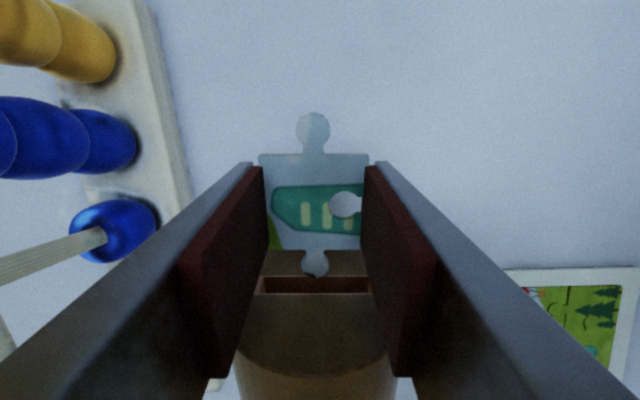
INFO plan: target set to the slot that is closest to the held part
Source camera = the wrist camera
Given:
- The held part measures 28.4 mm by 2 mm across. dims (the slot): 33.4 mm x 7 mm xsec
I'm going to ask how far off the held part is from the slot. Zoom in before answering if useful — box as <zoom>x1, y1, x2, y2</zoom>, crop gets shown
<zoom>180, 70, 490, 380</zoom>
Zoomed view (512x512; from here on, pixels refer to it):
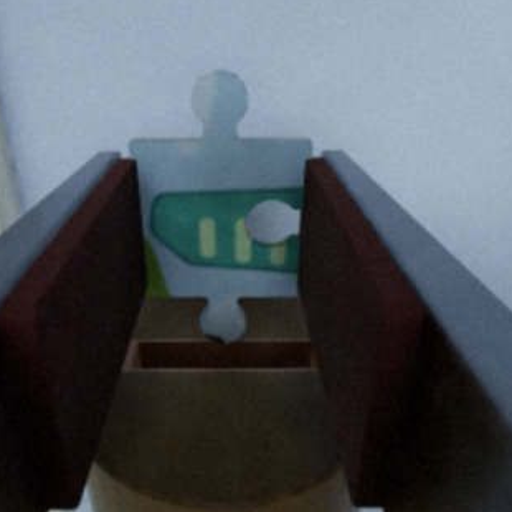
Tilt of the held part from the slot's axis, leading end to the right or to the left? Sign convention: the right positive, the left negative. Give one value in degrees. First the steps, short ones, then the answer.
Leading end at [223, 340]
30 mm back along its center line: [221, 191]
If it were straight, that would be at [219, 194]
The difference has a component of 2.1 px to the right
At about 6.18 px/mm, that's 2.1 / 6.18 = 0.3 mm
Its rear end leans asin(0.3 / 30) = 1° that way, so its leading end points to the left
Answer: -1
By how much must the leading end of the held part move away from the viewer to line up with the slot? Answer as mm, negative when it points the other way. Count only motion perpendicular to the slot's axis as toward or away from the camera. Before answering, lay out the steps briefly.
Leading end at [223, 340], slot at [224, 354]
Gap along the axis ≈ 0.6 mm
Pushed straight in, it lands at [223, 342]
Its miss has a component of 12.2 px away from the viewer
Scale that way ≈ 3.74 px/mm
Offset = 12.2 / 3.74 = 3.3 mm
Answer: -3.3
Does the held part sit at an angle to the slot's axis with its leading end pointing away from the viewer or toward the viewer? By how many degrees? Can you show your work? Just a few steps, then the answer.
If it were straight, the held part would be seen about 49° from end-on
It's seen about 51° from end-on
Its rear end leans 51 - 49 = 2° away from the viewer, so its leading end points toward the viewer
Answer: 2 deg toward
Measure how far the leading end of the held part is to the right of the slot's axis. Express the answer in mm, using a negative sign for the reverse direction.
-0.2
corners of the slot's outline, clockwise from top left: [137, 342], [312, 341], [318, 368], [130, 369]
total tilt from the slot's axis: 2 deg
